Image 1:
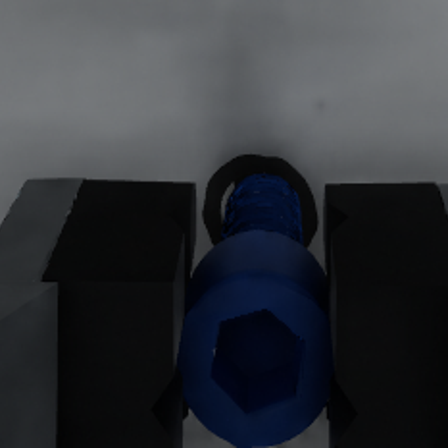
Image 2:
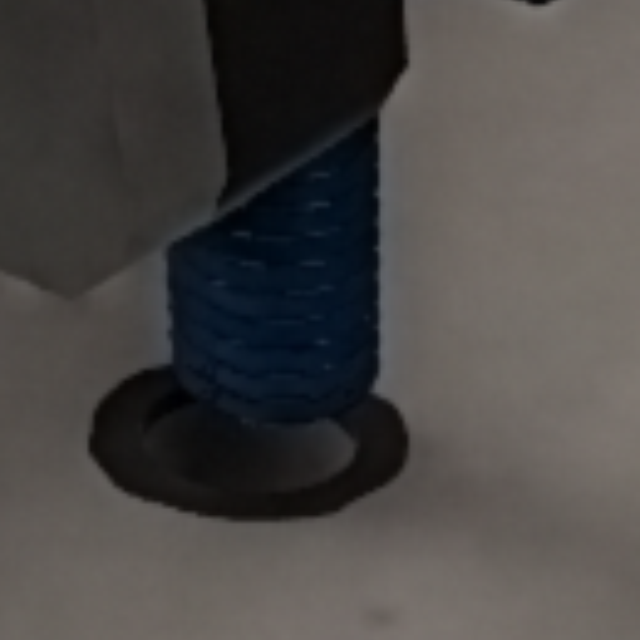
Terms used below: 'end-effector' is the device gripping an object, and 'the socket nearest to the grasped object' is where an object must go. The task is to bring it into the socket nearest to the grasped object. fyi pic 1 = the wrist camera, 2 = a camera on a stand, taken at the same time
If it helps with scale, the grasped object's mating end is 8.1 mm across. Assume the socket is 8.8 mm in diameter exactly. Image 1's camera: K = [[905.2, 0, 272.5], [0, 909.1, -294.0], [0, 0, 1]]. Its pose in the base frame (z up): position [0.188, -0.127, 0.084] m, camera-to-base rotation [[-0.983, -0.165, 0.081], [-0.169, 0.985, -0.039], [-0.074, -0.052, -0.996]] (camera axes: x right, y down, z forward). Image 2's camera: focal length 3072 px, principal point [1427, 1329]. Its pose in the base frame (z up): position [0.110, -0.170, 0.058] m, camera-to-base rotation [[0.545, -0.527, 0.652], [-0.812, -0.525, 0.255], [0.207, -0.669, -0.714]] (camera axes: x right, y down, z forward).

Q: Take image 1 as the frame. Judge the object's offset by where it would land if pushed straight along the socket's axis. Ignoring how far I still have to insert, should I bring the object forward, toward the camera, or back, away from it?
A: I should bring it back.
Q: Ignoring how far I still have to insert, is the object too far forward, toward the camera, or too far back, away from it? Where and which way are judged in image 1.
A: It's too far forward.
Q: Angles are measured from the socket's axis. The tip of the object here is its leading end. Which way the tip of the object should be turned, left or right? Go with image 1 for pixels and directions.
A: It should be turned to the right.
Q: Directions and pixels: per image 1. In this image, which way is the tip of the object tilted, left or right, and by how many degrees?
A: Left, 3 degrees
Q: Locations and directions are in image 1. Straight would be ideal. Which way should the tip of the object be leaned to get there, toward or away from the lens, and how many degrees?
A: Toward the lens, 6°
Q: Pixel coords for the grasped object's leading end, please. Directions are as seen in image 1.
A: [263, 210]
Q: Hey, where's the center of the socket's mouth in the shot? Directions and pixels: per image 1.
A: [259, 212]
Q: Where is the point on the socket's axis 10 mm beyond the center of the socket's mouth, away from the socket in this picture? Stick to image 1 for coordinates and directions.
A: [250, 261]
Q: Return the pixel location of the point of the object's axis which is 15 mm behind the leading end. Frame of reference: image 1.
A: [260, 278]
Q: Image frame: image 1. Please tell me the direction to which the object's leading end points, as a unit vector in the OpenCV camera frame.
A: [0.01, 0.14, 0.99]
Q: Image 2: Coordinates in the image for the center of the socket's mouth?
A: [249, 435]
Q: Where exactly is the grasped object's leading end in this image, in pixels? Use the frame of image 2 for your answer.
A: [276, 371]
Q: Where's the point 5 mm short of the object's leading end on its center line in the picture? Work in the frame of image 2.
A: [273, 269]
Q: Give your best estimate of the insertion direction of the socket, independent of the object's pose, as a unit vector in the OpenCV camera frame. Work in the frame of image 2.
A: [-0.21, 0.67, 0.71]
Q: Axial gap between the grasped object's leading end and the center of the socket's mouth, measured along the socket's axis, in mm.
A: 4.4 mm
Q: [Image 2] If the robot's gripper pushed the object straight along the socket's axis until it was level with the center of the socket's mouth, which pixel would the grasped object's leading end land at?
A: [283, 464]
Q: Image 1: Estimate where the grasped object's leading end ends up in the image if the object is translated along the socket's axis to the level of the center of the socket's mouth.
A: [266, 191]
